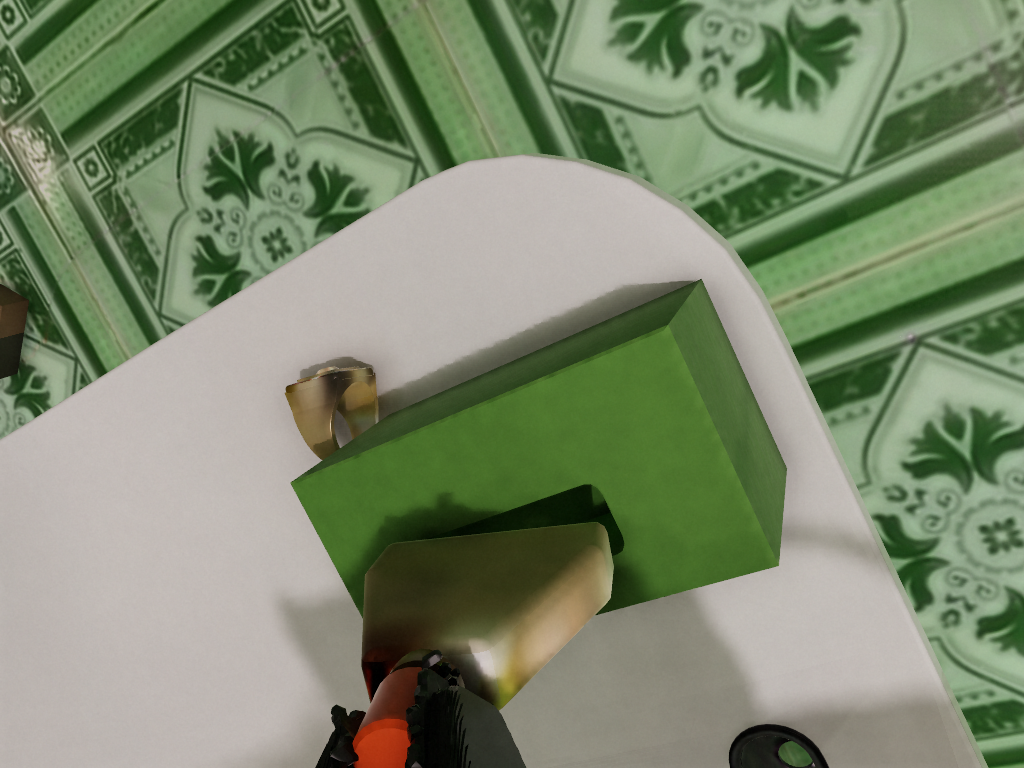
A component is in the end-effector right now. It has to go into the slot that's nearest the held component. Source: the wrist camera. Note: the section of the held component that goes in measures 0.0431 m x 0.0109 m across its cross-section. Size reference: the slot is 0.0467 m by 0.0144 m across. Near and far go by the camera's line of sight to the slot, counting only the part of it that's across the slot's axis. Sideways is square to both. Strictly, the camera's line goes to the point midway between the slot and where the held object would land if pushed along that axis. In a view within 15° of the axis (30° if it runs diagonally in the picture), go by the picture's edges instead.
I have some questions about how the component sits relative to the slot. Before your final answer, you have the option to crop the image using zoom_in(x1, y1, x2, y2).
zoom_in(210, 218, 760, 768)
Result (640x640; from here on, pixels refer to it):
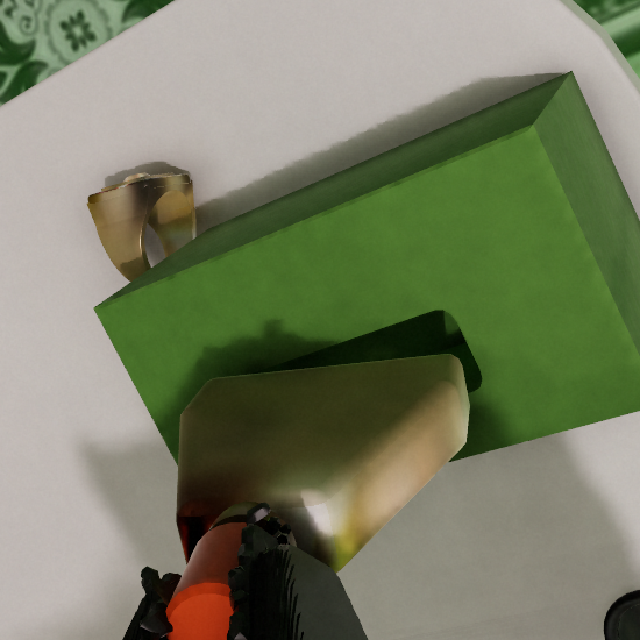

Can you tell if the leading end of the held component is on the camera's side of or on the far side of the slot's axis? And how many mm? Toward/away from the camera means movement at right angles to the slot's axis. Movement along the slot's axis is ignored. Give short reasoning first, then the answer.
Leading end at (335, 393), slot at (340, 388)
Gap along the axis ≈ 2.9 mm
Pushed straight in, it lands at (342, 384)
Its miss has a component of 3.3 px towards the camera
Scale that way ≈ 5.16 px/mm
Offset = 3.3 / 5.16 = 0.6 mm
Answer: 0.6 mm to the camera's side

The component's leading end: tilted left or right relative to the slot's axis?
left

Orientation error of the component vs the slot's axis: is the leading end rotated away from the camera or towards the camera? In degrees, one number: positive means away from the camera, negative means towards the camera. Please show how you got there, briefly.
If it were straight, the component would be seen about 35° from end-on
It's seen about 28° from end-on
Its back end leans 35 - 28 = 7° towards the camera, so its leading end points away from the camera
Answer: 7

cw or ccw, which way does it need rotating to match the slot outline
ccw

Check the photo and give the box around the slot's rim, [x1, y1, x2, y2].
[209, 305, 488, 460]

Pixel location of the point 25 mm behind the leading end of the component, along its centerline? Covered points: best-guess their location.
(292, 469)

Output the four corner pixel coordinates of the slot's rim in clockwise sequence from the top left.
(209, 388), (448, 305), (488, 387), (246, 460)

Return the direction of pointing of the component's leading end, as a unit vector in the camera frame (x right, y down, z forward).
[0.22, -0.22, 0.95]

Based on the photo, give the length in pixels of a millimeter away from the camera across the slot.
5.1
